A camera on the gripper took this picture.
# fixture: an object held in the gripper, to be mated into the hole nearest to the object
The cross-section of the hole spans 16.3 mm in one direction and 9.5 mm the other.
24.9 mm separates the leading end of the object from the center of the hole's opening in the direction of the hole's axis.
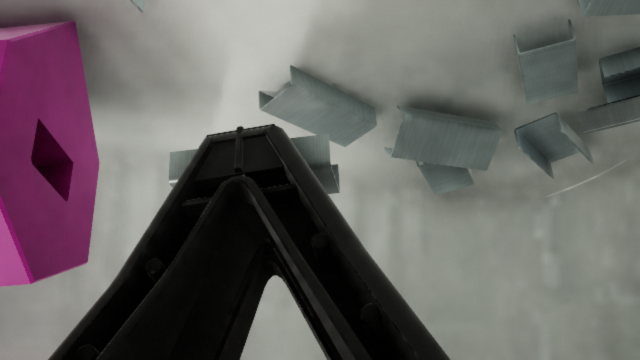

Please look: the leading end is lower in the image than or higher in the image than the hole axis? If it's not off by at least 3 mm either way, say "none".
lower
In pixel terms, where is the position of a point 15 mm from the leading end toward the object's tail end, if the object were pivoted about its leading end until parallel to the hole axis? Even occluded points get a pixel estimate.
[261, 174]
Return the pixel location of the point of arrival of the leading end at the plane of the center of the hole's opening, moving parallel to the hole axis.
[51, 193]
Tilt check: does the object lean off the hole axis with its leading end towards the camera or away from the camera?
away
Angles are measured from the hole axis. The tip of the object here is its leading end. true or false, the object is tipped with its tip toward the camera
false
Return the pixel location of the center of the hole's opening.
[53, 162]
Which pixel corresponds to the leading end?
[181, 182]
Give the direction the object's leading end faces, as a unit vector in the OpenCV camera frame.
[-0.99, 0.11, 0.12]
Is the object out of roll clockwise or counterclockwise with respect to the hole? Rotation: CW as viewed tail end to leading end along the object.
counterclockwise
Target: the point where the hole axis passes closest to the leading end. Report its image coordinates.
[181, 150]
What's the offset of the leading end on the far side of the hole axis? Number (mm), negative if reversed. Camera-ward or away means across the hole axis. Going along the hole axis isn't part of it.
-2.4
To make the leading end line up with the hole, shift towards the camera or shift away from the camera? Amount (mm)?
2.4 mm away
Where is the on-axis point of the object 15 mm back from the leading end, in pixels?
[260, 173]
